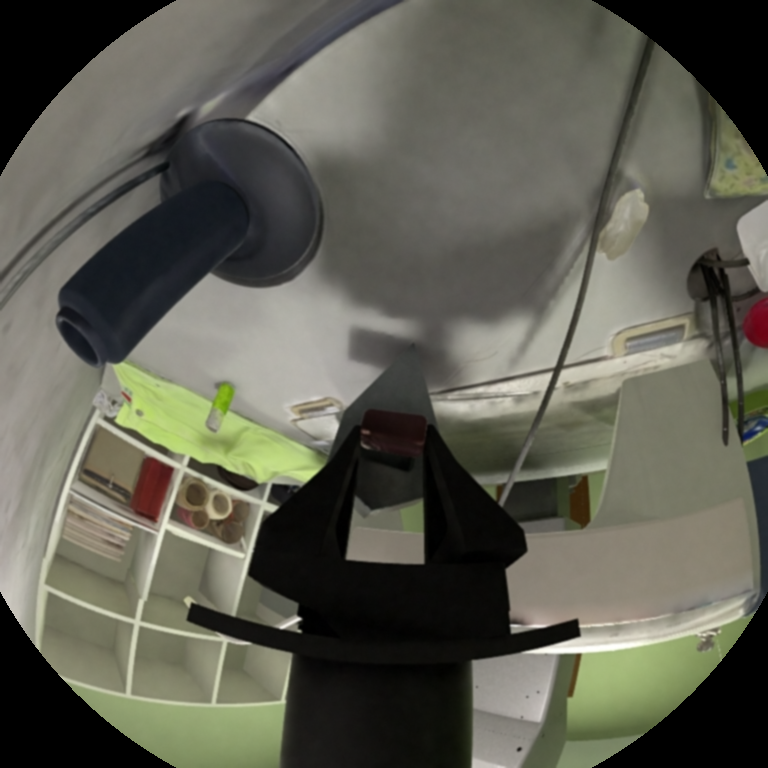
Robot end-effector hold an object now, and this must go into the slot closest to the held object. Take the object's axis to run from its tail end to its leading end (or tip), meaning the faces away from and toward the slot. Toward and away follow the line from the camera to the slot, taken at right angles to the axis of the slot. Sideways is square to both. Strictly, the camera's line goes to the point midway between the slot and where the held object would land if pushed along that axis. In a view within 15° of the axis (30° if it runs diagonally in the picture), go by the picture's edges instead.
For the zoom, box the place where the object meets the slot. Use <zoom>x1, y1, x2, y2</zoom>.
<zoom>330, 360, 460, 490</zoom>
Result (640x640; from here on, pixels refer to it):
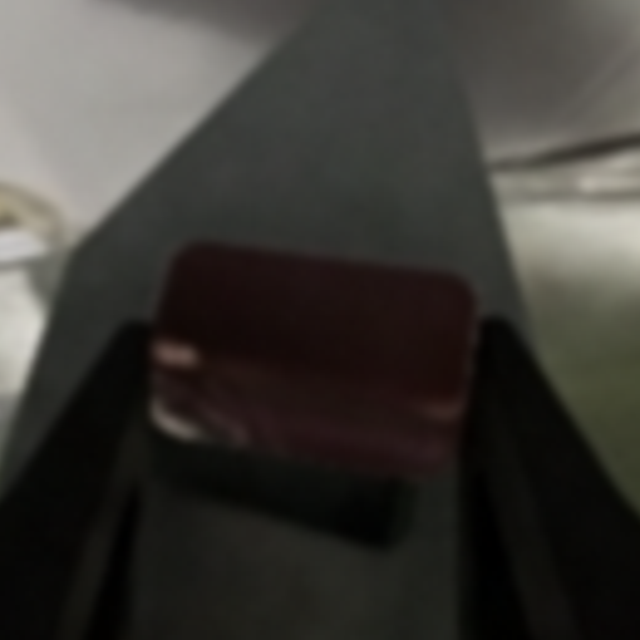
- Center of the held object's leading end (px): (309, 402)
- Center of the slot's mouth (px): (279, 454)
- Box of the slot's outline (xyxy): [119, 351, 431, 557]
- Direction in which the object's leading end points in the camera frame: [0.11, 0.55, 0.83]
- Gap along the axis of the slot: 16.4 mm
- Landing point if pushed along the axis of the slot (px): (281, 452)
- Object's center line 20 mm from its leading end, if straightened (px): (351, 328)
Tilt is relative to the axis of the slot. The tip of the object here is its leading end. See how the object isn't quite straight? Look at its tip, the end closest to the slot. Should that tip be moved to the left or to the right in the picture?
Left
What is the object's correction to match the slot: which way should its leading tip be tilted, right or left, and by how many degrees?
Left, 15 degrees
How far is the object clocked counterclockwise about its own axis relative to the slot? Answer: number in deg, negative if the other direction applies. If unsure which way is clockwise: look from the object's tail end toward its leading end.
1
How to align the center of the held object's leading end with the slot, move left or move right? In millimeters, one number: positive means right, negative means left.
0.0
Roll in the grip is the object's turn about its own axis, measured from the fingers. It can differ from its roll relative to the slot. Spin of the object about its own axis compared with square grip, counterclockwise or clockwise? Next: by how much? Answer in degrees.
Clockwise, 9°
